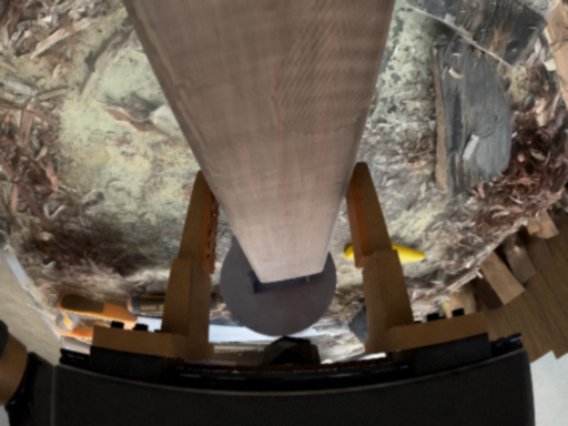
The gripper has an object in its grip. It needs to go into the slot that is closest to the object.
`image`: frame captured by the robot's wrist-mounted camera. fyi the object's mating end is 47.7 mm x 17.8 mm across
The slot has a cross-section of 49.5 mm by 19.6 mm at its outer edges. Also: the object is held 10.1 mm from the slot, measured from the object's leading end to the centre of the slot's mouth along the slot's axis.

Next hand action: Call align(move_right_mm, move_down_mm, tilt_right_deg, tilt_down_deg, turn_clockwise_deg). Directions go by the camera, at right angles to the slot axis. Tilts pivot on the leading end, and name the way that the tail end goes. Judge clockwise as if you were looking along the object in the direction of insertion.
align(-10.7, 3.5, -1, -1, -1)
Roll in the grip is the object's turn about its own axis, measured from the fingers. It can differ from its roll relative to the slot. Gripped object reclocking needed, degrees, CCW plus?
-8.3°
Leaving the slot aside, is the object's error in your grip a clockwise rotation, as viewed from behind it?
No
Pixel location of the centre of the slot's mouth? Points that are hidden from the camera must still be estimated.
(277, 277)
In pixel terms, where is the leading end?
(290, 269)
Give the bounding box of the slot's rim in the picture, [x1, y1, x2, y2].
[245, 259, 310, 294]
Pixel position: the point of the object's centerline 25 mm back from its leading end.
(289, 260)
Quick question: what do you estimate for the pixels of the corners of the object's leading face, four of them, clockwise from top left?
(263, 264), (313, 255), (317, 273), (266, 283)
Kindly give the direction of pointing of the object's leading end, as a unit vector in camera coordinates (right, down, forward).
[0.05, 0.43, 0.90]
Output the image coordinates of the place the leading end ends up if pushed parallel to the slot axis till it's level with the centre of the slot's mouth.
(290, 272)
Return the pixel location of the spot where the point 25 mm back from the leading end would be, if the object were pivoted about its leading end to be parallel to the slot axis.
(289, 259)
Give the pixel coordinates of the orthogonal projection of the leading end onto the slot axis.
(276, 273)
